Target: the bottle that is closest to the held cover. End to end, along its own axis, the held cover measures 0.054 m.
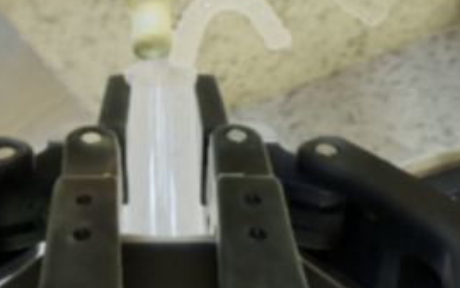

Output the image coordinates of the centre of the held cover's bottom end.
(160, 73)

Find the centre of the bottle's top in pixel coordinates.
(152, 48)

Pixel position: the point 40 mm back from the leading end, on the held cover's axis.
(163, 213)

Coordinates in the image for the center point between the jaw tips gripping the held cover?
(161, 104)

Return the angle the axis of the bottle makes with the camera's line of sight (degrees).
38 degrees

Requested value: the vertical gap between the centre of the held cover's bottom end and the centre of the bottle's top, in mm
5.1 mm

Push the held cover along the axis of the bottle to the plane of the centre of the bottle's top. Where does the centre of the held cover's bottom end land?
(160, 62)

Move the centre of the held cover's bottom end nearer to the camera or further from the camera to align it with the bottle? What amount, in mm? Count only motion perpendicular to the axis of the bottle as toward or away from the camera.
Nearer, 5.4 mm

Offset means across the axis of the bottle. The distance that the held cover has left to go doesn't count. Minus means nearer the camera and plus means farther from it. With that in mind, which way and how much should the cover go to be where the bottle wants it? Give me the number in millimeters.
-5.4 mm

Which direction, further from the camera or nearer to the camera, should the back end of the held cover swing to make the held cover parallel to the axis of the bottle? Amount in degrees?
Nearer, 25 degrees

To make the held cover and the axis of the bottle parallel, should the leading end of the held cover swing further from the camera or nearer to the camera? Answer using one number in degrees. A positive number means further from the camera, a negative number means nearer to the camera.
25
